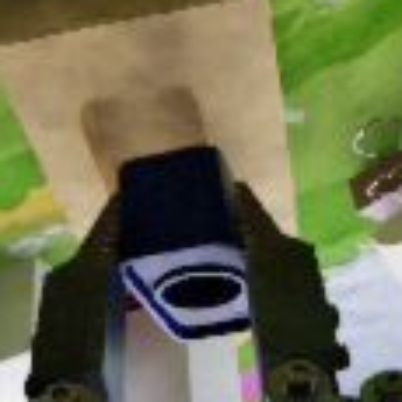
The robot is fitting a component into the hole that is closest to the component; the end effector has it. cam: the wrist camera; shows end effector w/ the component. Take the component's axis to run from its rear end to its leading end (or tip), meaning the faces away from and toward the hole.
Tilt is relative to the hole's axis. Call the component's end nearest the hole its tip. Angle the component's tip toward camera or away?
away
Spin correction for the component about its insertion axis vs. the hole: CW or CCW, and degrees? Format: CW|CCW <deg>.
CW 6
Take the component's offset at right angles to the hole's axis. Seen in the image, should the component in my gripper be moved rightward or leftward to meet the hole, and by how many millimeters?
Leftward, 8 mm
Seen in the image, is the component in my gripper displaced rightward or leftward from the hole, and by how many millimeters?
Rightward, 8 mm
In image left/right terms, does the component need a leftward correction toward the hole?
Yes
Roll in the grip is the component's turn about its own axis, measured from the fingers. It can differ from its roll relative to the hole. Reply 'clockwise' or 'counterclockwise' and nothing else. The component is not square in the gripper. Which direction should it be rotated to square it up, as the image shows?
clockwise
